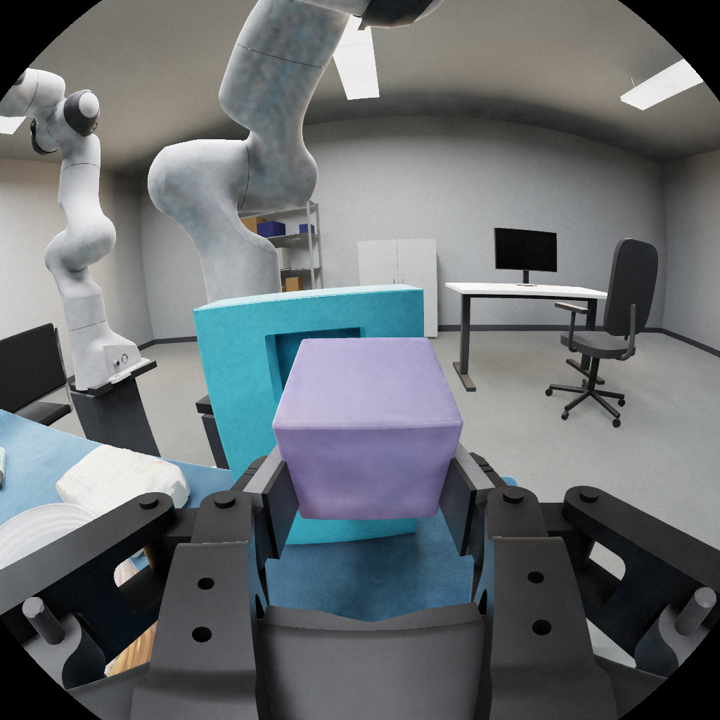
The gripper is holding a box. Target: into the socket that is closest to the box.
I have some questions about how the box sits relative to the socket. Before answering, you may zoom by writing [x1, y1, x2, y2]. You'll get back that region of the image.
[220, 260, 530, 570]
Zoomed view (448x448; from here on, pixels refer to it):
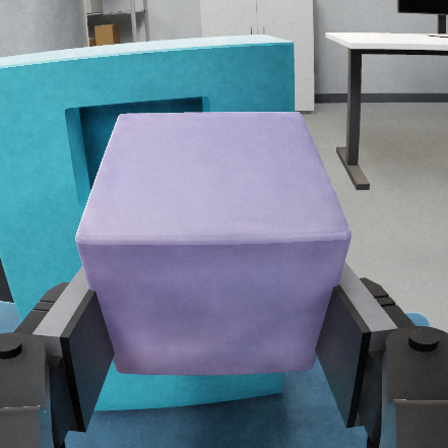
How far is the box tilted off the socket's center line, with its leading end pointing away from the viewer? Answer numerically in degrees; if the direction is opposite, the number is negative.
-13
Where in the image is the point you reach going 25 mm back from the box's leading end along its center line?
x=211, y=242
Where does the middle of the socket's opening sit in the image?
x=142, y=170
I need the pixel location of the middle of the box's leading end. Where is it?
x=210, y=184
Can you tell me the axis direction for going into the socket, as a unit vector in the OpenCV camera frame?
[-0.10, -0.30, 0.95]
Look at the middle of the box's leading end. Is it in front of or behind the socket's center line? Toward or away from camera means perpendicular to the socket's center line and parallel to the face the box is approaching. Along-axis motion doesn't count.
In front
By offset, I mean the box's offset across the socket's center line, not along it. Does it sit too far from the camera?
No.
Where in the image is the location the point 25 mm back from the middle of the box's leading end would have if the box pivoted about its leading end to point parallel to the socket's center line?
x=222, y=222
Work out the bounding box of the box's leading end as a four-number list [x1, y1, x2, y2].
[118, 108, 300, 244]
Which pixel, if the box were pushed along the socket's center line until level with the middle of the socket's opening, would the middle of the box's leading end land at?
x=200, y=153
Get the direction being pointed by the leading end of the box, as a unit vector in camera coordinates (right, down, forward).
[0.00, -0.52, 0.86]
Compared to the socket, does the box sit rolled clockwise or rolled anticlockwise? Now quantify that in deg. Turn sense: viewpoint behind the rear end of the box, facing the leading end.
Clockwise, 1 deg
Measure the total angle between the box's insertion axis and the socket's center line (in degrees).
15 deg
